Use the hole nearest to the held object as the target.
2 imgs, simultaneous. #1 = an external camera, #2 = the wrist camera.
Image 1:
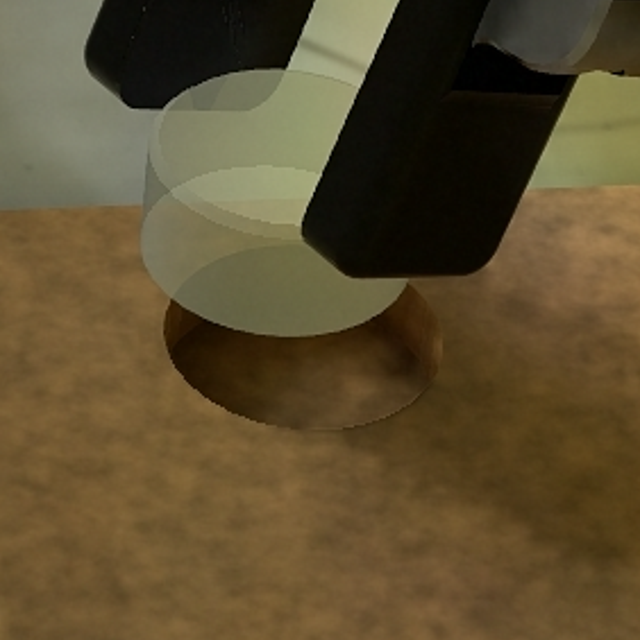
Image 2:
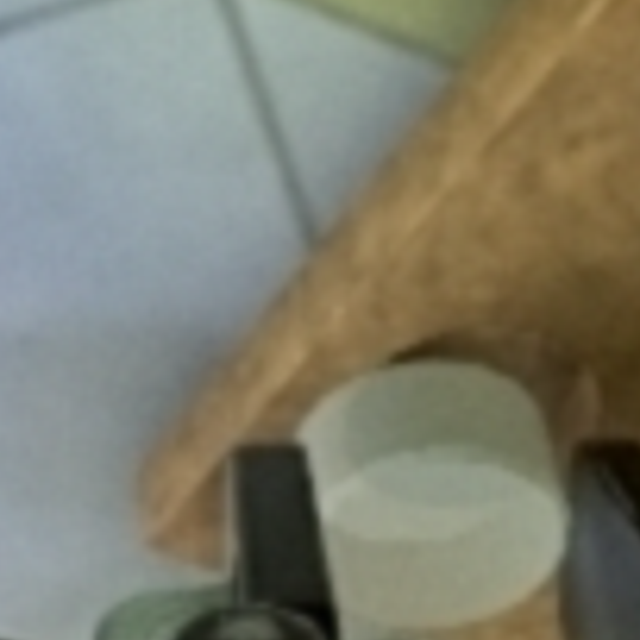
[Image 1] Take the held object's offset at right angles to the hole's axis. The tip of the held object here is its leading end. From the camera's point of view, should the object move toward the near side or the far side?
Toward the near side.

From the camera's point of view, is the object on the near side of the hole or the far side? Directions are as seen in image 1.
The far side.

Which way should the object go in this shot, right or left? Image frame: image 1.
It should go right.
